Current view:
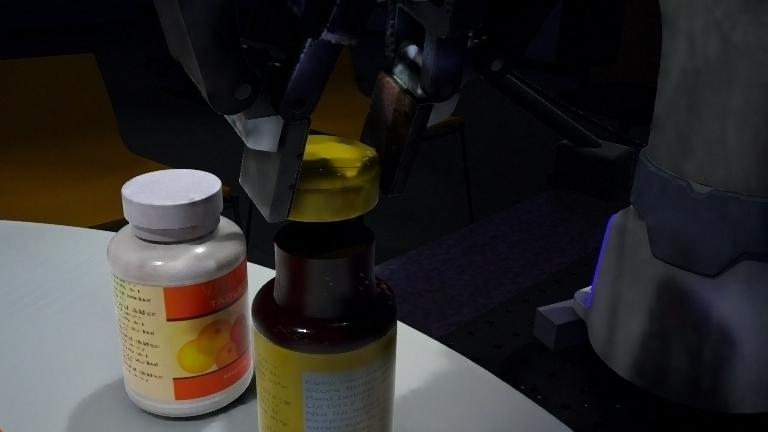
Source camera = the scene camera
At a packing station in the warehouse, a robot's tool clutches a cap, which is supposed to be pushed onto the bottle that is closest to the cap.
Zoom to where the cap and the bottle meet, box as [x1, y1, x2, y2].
[250, 90, 470, 310]
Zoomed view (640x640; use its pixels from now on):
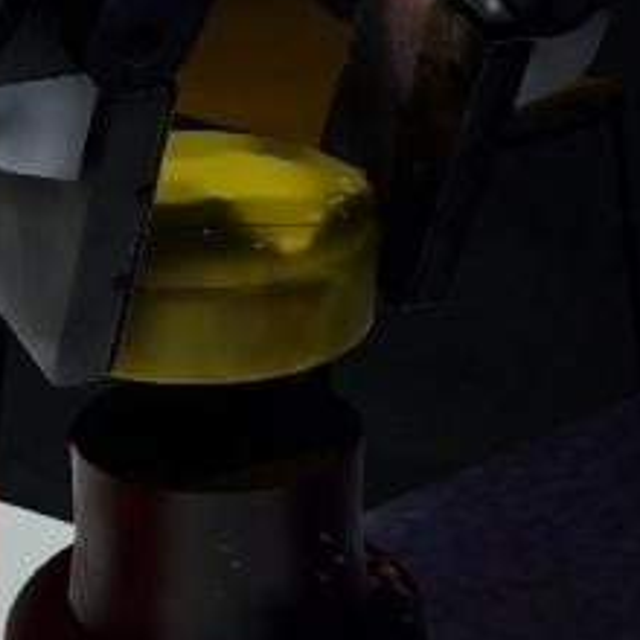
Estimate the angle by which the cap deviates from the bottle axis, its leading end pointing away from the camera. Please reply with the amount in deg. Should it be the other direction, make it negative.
+1.1
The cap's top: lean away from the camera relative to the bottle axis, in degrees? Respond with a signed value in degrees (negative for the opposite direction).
-1.1
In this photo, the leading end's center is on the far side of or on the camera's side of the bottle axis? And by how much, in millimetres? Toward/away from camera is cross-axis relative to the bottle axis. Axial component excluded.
9 mm to the far side
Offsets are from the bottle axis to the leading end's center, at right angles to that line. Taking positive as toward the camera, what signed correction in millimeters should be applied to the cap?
+9 mm
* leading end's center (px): (198, 309)
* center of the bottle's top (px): (217, 427)
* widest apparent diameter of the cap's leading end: 352 px
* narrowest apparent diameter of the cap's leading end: 139 px
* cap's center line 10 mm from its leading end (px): (198, 227)
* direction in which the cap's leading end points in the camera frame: [-0.03, 0.91, 0.42]
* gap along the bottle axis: 11 mm
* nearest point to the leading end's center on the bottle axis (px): (216, 339)
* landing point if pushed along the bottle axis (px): (200, 395)
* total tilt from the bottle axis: 1.1°
